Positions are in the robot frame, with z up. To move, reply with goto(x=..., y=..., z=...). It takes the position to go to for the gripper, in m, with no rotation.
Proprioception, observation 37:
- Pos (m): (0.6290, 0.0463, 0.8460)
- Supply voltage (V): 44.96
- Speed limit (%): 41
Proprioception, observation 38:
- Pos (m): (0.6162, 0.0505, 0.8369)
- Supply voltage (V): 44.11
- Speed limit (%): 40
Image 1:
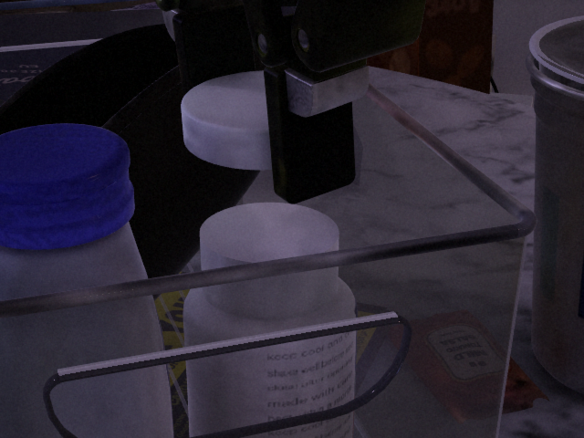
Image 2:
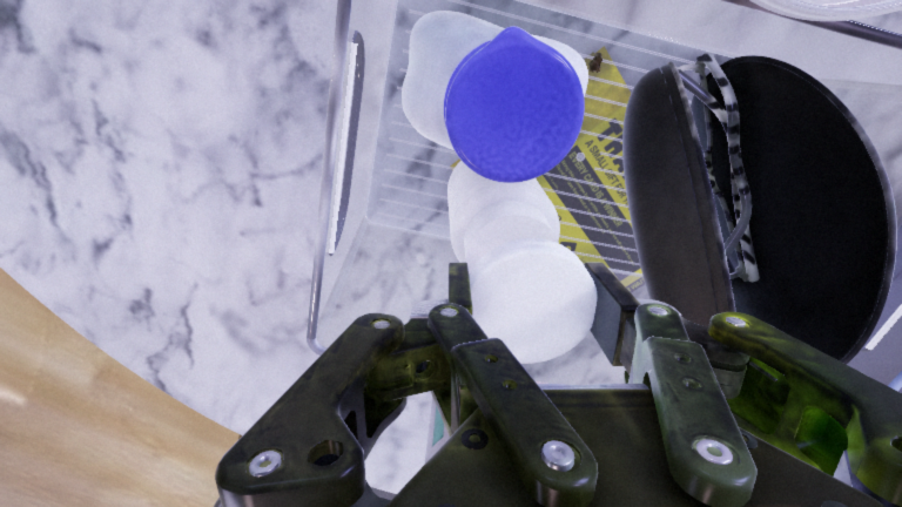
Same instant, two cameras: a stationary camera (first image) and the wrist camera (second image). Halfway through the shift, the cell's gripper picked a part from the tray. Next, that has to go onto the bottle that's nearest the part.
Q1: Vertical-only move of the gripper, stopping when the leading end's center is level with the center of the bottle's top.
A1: goto(x=0.6162, y=0.0505, z=0.8073)
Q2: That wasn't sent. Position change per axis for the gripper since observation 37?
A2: (-0.0128, 0.0042, -0.0091)
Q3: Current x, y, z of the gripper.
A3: (0.6162, 0.0505, 0.8369)
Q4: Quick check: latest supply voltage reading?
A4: 44.11 V
